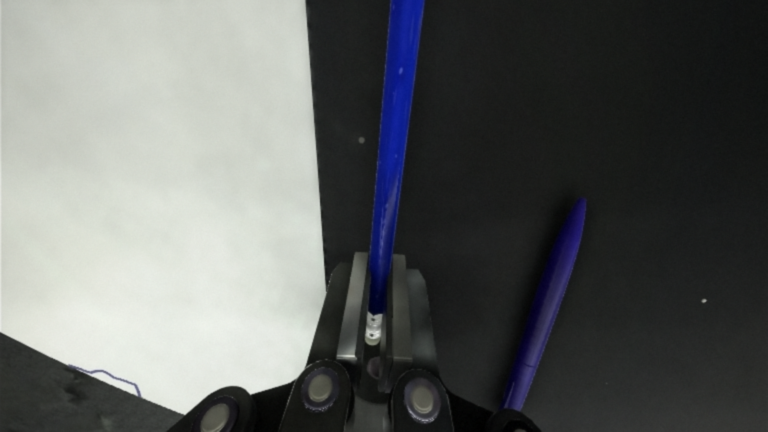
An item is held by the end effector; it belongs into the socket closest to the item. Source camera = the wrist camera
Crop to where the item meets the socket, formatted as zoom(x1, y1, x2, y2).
zoom(310, 270, 460, 420)
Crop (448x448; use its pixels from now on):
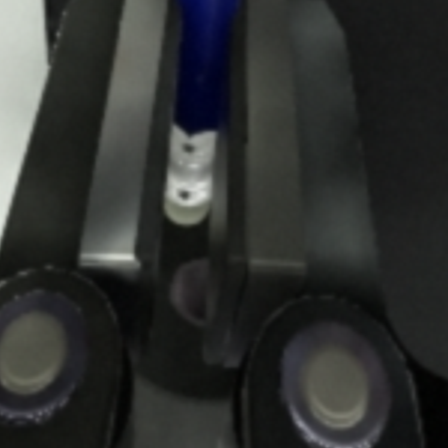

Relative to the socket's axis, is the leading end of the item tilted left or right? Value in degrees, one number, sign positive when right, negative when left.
-1

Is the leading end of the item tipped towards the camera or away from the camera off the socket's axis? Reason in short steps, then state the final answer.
Leading end at (185, 213)
30 mm back along its center line: (204, 27)
If it were straight, that would be at (200, 10)
The difference has a component of 15.0 px towards the camera
At about 4.82 px/mm, that's 15.0 / 4.82 = 3.1 mm
Its rear end leans asin(3.1 / 30) = 6° that way, so its leading end points away from the camera
Answer: away

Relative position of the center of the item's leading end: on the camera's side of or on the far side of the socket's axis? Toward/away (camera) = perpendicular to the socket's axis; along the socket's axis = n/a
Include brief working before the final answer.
Leading end at (185, 213), socket at (207, 290)
Gap along the axis ≈ 8.9 mm
Pushed straight in, it lands at (181, 265)
Its miss has a component of 22.7 px away from the camera
Scale that way ≈ 6.83 px/mm
Offset = 22.7 / 6.83 = 3.3 mm
Answer: far side

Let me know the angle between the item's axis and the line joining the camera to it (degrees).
38°
